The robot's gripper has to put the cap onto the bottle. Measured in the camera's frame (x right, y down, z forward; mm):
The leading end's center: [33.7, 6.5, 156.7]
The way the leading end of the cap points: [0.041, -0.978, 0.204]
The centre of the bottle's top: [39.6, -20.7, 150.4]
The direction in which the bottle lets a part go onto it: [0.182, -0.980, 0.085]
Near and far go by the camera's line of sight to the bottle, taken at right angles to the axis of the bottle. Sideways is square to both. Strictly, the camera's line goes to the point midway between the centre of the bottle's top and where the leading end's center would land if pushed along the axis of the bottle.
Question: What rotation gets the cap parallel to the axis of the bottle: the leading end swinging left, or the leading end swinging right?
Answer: right

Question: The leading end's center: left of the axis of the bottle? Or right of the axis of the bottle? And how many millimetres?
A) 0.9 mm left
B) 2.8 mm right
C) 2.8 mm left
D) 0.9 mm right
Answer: C

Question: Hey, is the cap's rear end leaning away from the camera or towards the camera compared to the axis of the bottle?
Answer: towards

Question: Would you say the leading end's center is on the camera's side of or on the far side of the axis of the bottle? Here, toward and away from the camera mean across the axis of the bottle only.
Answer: far side
